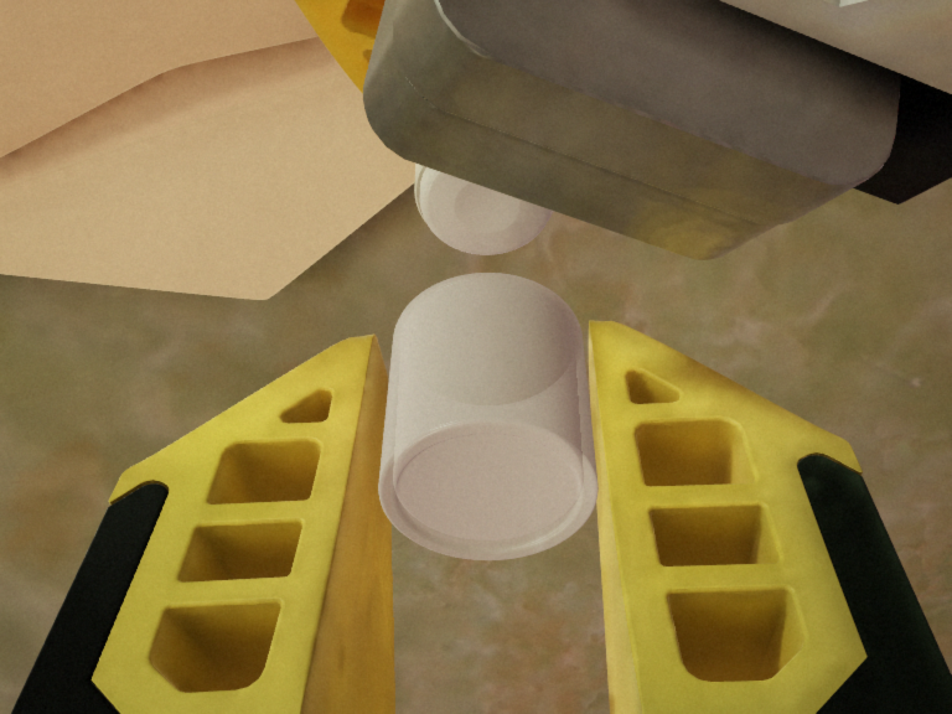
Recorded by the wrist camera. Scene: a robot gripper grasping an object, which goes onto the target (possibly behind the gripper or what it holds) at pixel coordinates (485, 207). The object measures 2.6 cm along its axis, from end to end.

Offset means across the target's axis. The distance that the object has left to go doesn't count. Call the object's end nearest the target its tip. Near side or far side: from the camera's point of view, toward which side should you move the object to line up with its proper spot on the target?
Near side
